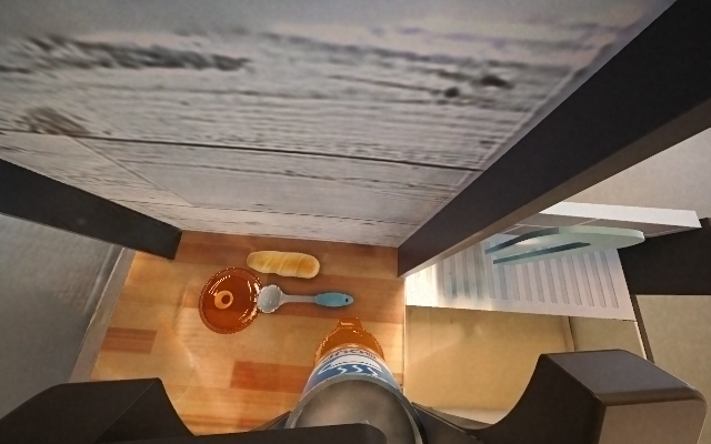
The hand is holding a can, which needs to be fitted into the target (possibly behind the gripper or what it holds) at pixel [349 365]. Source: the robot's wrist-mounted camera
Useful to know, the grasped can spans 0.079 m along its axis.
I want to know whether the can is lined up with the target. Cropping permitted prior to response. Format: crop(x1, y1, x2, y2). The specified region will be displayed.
crop(220, 224, 440, 444)
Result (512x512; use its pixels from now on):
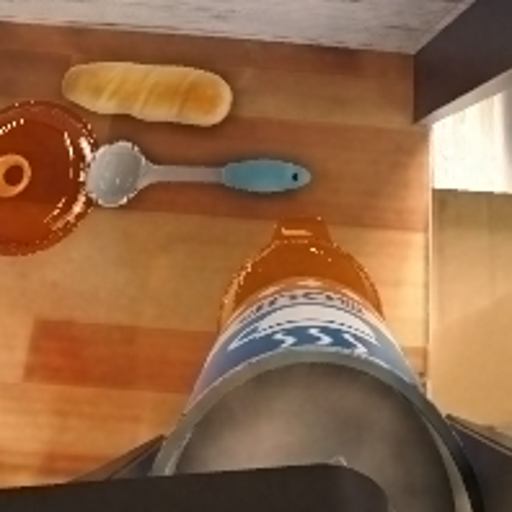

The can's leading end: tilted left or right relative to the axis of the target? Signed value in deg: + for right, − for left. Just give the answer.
0

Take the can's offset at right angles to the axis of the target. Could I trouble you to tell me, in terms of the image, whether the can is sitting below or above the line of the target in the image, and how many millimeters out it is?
Above, 10.6 mm

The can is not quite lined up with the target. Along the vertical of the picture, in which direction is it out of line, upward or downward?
Upward

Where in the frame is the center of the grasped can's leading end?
(304, 387)

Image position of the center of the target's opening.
(301, 329)

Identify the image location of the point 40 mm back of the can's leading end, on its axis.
(307, 450)

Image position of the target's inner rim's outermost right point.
(381, 328)

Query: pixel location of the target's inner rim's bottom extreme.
(300, 425)

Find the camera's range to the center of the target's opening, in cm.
31.4 cm

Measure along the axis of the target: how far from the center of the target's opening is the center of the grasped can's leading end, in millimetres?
Can't tell exactly at this size: about 75 to 108 mm. A closer look would help.

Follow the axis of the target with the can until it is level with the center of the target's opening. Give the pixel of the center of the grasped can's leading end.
(300, 305)
